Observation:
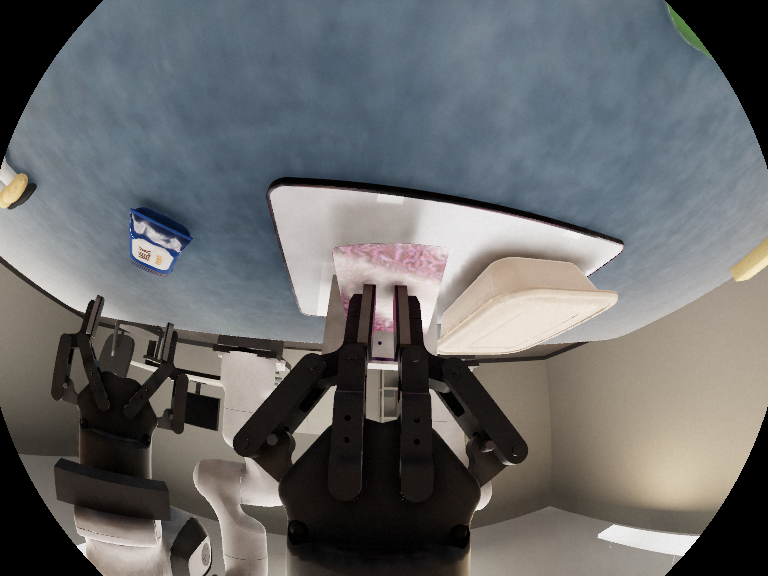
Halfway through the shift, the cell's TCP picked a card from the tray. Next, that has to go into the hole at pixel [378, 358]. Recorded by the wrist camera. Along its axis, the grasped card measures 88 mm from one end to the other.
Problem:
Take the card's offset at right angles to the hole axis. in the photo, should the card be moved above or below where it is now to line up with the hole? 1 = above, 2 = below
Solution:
2
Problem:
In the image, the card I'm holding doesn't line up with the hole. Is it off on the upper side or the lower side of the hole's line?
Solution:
upper
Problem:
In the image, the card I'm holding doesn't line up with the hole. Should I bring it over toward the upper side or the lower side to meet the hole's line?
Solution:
lower
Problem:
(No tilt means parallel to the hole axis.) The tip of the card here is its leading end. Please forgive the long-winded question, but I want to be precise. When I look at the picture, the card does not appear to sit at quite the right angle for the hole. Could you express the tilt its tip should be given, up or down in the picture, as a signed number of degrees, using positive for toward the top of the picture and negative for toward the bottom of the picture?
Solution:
+11°
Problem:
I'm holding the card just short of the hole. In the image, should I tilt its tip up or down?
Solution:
Up
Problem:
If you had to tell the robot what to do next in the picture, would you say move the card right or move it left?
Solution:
I'd say move it left.
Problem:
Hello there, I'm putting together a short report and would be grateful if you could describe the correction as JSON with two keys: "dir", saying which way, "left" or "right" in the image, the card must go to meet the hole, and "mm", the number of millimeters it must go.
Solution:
{"dir": "left", "mm": 6.8}
